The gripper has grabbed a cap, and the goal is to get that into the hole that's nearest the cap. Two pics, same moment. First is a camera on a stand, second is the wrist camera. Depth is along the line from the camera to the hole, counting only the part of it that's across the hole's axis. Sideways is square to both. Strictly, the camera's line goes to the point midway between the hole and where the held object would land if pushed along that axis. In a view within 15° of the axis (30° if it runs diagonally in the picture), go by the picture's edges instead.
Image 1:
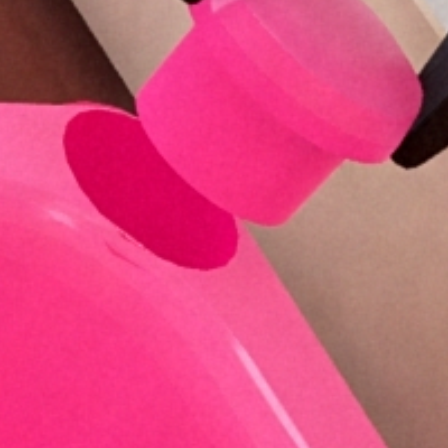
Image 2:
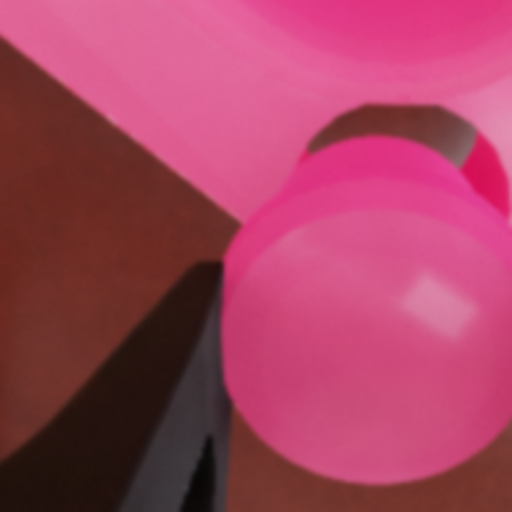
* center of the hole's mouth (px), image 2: [399, 203]
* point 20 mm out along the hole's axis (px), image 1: [254, 72]
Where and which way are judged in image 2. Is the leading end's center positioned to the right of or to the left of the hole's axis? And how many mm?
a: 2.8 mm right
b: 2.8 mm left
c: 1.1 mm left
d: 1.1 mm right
b
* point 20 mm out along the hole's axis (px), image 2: [409, 283]
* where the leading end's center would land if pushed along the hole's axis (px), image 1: [170, 204]
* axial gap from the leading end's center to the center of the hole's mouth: 8.7 mm
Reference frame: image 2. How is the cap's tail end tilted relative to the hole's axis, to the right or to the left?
left
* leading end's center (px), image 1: [214, 154]
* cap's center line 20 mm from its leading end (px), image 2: [377, 351]
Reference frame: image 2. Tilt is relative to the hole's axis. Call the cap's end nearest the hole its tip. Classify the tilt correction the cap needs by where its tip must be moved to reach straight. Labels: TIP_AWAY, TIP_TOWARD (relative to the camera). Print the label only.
TIP_AWAY
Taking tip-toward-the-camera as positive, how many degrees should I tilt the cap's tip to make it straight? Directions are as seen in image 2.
-6 degrees
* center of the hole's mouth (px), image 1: [150, 190]
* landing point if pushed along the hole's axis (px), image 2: [374, 204]
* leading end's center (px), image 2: [376, 235]
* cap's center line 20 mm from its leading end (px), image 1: [326, 28]
